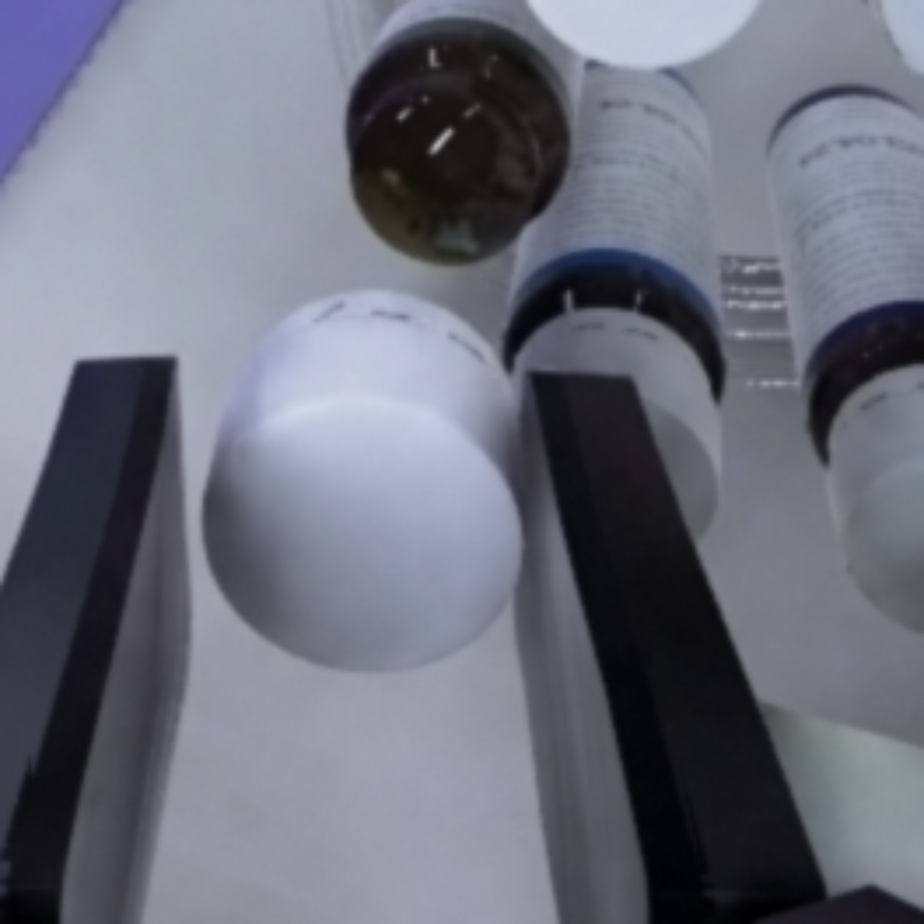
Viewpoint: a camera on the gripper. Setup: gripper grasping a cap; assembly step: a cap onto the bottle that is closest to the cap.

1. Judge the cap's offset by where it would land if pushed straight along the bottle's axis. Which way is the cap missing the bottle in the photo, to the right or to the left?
It's missing it to the right.
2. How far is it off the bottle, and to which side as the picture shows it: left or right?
0.7 mm to the right
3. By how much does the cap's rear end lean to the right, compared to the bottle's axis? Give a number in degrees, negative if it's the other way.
7
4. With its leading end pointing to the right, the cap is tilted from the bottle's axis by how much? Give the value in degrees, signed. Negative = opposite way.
-7
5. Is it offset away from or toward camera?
Away
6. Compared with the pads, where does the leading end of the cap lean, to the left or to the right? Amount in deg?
right, 5°
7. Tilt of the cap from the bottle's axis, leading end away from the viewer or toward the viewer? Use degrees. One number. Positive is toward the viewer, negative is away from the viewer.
-5
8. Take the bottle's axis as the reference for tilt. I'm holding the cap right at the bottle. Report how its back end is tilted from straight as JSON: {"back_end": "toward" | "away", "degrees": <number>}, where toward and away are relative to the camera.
{"back_end": "toward", "degrees": 5}
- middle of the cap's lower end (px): [376, 412]
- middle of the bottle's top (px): [440, 184]
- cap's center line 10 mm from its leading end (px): [365, 505]
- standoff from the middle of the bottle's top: 31.4 mm
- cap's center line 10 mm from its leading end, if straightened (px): [345, 509]
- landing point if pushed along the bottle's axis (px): [442, 201]
